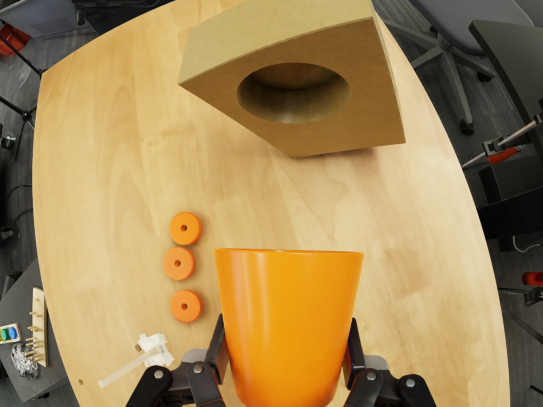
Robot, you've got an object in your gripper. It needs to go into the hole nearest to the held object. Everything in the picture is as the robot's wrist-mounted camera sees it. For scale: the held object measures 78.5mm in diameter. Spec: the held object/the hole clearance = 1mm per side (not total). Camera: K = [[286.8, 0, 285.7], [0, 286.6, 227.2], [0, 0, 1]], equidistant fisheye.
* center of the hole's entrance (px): x=294, y=97
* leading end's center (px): x=289, y=250
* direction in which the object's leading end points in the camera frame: [0.03, -1.00, 0.07]
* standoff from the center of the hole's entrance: 106.8 mm
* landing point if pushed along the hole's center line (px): x=289, y=77
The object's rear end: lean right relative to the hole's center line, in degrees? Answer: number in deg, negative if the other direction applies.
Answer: -1
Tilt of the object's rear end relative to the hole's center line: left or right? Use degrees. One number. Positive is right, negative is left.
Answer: -1
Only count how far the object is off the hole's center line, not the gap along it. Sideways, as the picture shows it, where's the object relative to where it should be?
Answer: Too far left
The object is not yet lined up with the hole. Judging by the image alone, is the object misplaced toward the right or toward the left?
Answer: Toward the left
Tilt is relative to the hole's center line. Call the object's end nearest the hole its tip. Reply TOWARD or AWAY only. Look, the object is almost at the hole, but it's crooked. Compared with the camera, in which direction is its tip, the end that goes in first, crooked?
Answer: TOWARD
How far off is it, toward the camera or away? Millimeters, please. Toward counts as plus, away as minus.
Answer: +24.8 mm
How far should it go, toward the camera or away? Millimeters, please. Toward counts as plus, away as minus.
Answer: -24.8 mm
